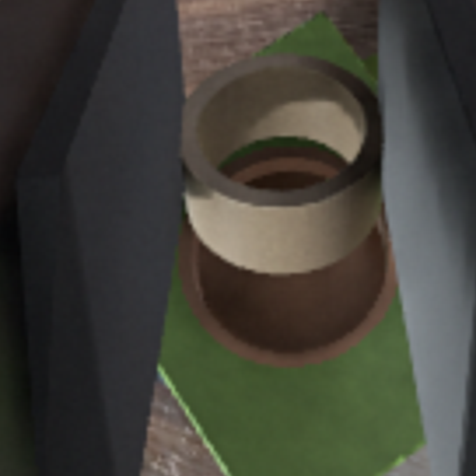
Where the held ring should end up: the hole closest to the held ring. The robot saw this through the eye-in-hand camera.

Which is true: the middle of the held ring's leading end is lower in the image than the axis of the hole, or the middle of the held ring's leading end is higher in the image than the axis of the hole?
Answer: higher
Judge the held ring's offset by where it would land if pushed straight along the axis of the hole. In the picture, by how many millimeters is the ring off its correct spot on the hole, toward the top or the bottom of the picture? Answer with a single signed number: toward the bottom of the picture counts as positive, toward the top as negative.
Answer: -2 mm
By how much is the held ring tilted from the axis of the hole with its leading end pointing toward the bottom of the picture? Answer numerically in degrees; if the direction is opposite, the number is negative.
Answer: 25
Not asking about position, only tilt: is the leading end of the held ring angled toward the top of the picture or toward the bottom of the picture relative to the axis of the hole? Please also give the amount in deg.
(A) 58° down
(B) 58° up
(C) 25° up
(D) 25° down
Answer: D
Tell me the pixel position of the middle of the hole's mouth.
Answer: (289, 252)
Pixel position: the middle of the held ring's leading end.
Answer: (284, 194)
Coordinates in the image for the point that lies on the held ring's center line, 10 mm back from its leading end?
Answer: (281, 131)
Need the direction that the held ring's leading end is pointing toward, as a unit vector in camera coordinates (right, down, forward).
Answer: [0.01, 0.64, 0.77]
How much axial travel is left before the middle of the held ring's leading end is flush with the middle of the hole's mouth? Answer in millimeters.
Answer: Can't tell exactly from nearly end-on: roughly 21 to 35 mm. A side view would help.
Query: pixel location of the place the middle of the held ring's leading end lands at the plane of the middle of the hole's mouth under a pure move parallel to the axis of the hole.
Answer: (291, 240)
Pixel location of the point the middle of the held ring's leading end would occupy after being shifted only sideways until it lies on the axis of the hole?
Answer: (282, 209)
